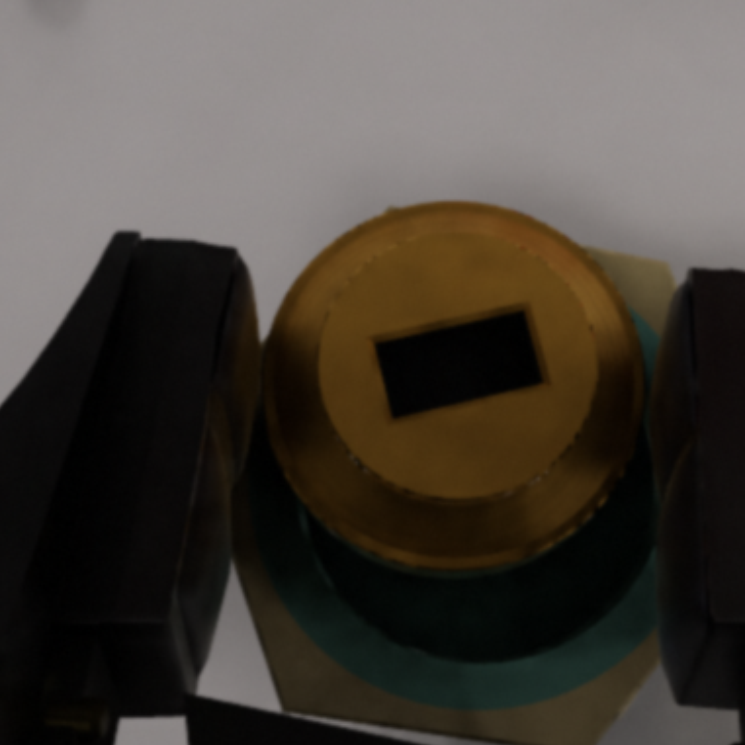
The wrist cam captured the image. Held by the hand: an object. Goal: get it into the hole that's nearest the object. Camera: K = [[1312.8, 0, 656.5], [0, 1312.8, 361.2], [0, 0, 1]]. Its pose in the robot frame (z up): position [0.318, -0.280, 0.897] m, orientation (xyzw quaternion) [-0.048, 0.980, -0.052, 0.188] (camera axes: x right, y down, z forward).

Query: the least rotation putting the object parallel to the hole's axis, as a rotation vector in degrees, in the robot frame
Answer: [-4, -1, -2]

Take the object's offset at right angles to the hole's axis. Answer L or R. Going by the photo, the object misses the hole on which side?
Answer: L

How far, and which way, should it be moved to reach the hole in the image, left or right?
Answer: 3.8 mm right

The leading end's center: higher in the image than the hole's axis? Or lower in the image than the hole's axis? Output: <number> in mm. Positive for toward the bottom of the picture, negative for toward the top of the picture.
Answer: -9.0

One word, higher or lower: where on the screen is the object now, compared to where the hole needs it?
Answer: higher

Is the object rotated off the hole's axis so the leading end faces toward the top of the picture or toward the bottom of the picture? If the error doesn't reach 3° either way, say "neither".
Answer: down

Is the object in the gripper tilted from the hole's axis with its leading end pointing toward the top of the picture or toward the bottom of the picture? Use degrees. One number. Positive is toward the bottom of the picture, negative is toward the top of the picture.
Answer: 4

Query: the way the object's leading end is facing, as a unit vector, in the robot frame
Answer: [0.49, 0.18, -0.85]
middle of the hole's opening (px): [486, 474]
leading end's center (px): [456, 397]
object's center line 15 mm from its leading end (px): [459, 366]
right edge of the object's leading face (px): [635, 401]
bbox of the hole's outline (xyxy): [296, 295, 666, 662]
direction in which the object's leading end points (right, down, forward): [-0.16, 0.25, 0.96]
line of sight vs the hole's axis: 6°
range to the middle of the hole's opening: 16.0 cm

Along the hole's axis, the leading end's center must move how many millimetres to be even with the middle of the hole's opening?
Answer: Unclear when looking along the axis: about 0 to 13 mm. A look from the side would settle it.
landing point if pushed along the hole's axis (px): [456, 399]
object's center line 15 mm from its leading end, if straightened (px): [459, 376]
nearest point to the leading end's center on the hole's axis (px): [486, 472]
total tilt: 4°
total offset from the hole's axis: 9.8 mm
